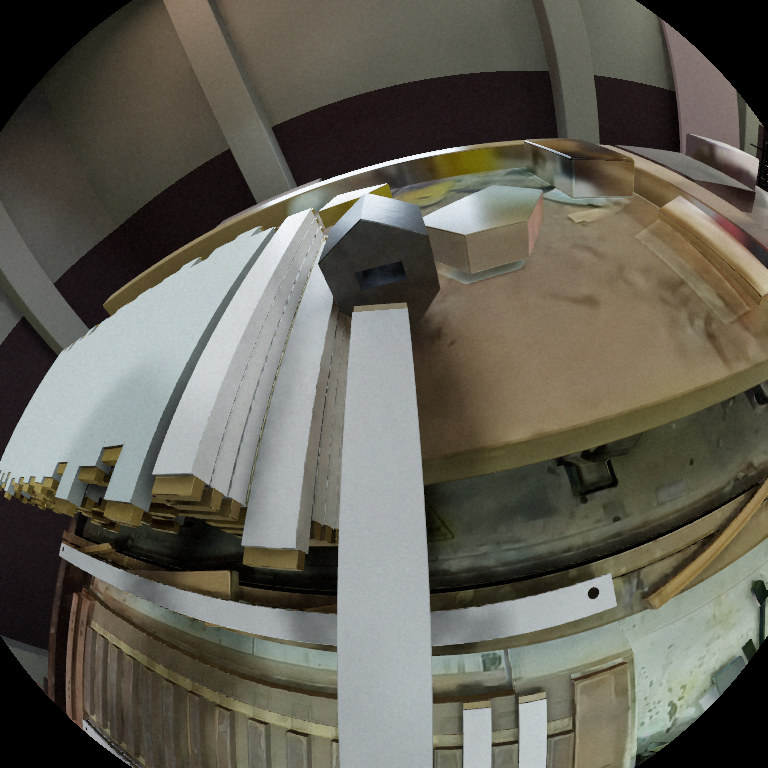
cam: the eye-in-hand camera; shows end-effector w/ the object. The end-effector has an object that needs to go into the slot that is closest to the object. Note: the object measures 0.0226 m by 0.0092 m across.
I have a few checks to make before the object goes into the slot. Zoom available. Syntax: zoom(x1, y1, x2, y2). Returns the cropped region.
zoom(260, 220, 500, 460)
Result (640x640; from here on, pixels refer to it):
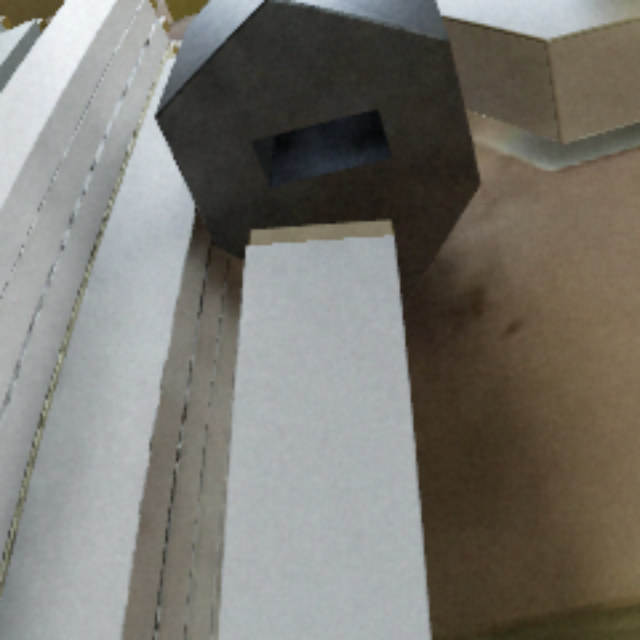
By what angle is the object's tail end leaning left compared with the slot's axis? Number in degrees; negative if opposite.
-1
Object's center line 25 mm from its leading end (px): (323, 349)
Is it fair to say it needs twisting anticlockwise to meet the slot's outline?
Yes
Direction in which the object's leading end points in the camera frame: [-0.01, -0.80, 0.60]
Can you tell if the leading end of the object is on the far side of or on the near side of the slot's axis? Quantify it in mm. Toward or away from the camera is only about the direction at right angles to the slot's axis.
0 mm
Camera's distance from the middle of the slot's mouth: 16.0 cm
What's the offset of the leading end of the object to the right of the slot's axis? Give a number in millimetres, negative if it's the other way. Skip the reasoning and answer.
0
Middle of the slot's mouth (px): (322, 149)
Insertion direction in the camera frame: [-0.01, -0.76, 0.65]
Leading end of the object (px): (322, 235)
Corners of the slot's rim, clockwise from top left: (250, 141), (378, 108), (392, 157), (269, 187)
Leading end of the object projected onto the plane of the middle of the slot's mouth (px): (322, 150)
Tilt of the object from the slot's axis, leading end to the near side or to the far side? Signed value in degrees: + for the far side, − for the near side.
-4
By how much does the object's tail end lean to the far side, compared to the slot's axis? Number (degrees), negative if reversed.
+4
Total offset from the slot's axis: 0 mm
